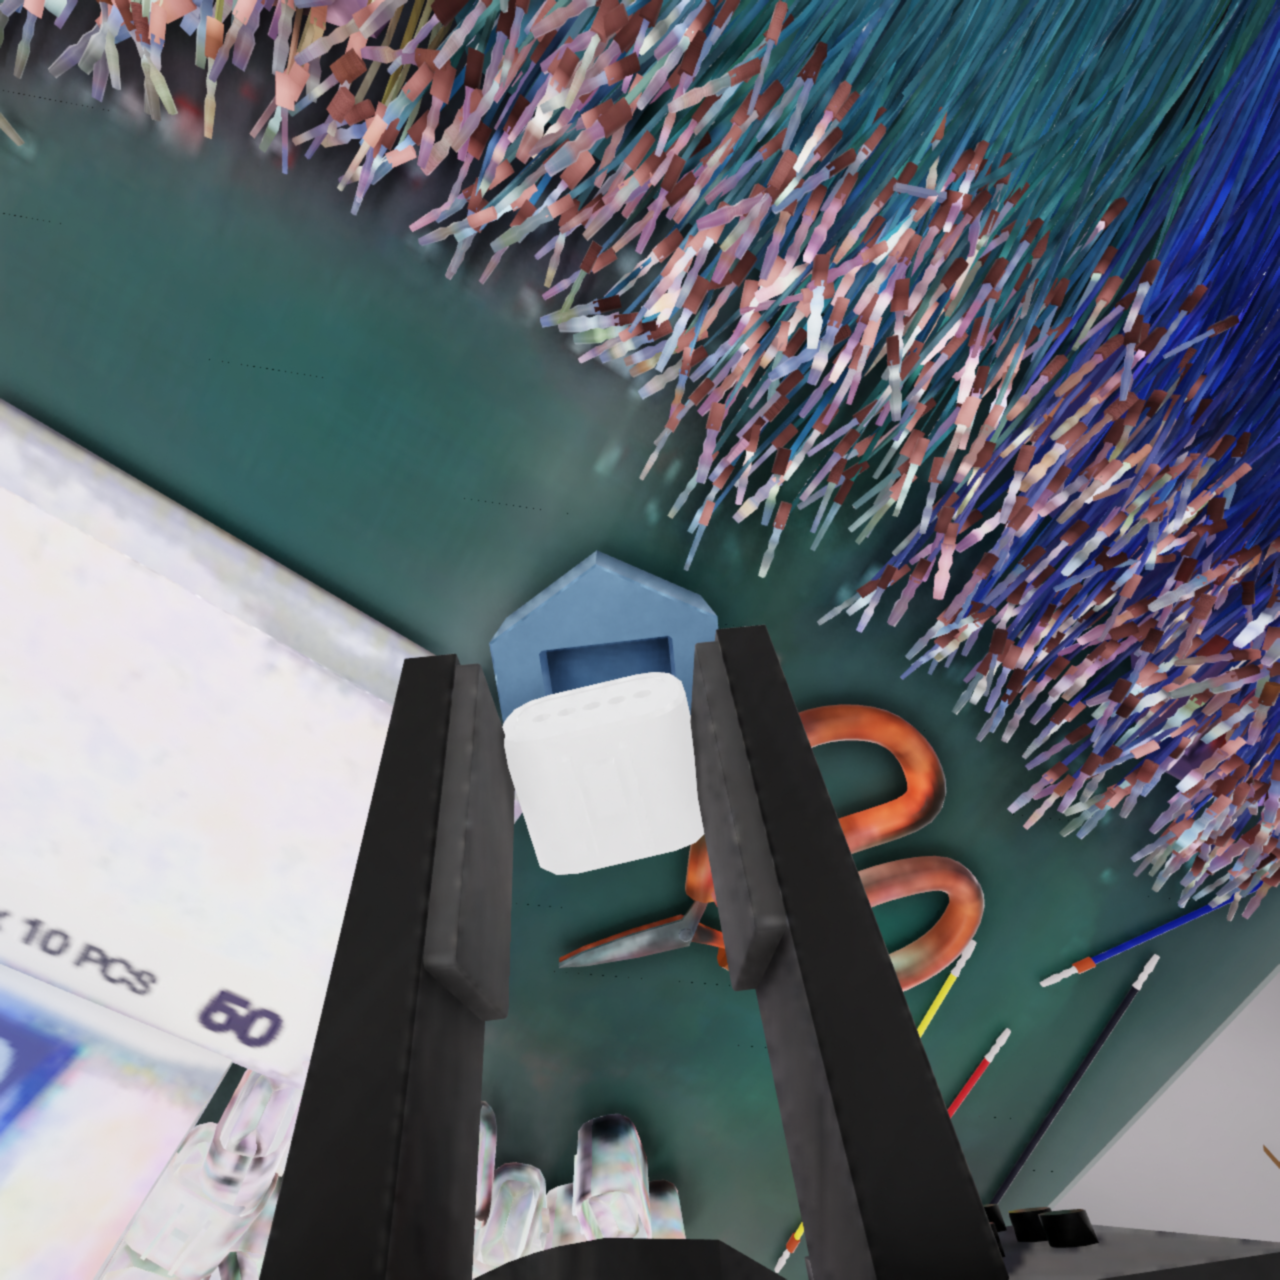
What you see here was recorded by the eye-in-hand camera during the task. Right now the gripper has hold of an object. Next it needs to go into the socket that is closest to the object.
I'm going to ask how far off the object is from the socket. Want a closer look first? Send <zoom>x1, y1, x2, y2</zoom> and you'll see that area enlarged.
<zoom>430, 540, 770, 880</zoom>
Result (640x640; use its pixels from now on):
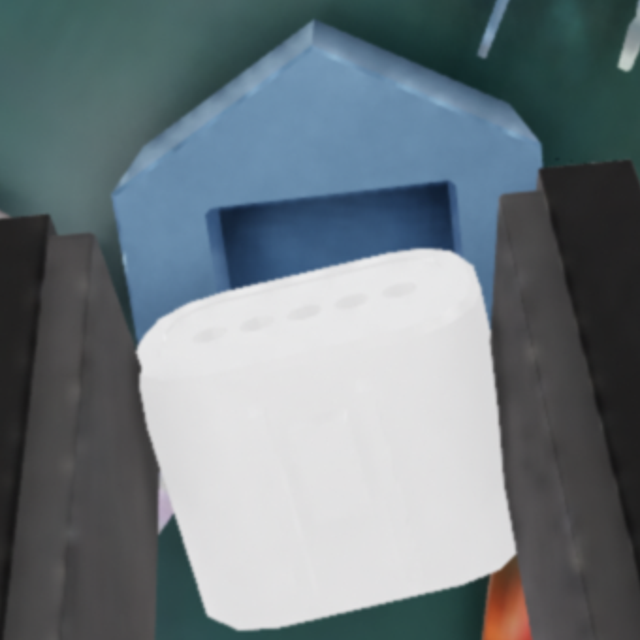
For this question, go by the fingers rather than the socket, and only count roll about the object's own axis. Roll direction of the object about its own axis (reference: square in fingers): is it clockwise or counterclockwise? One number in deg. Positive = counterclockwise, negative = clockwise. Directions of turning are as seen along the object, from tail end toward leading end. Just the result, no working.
+8
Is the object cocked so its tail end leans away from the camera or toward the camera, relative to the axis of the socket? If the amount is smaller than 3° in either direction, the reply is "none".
none
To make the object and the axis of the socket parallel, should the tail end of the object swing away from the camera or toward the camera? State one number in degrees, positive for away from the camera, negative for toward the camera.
-1
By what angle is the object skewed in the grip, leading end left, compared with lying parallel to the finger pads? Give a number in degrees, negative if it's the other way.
-1
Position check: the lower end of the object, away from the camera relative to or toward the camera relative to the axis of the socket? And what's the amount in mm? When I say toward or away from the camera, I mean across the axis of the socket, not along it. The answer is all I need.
Toward, 2.3 mm
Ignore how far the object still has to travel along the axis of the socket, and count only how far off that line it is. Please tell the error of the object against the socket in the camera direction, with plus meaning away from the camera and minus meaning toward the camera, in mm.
-2.3 mm
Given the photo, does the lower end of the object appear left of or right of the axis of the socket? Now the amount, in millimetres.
Left, 1.0 mm
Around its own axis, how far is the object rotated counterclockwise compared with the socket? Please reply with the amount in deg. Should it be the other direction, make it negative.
+7
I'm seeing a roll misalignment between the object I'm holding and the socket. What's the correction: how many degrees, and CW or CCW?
7° CW
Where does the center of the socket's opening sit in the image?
[341, 287]
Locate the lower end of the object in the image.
[334, 381]
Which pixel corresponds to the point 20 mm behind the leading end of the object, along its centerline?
[336, 491]
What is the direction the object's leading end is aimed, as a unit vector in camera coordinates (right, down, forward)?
[-0.06, -0.27, 0.96]
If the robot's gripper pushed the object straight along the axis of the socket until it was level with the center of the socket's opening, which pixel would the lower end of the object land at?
[333, 269]
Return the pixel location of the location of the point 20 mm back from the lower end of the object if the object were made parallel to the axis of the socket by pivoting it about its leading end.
[336, 487]
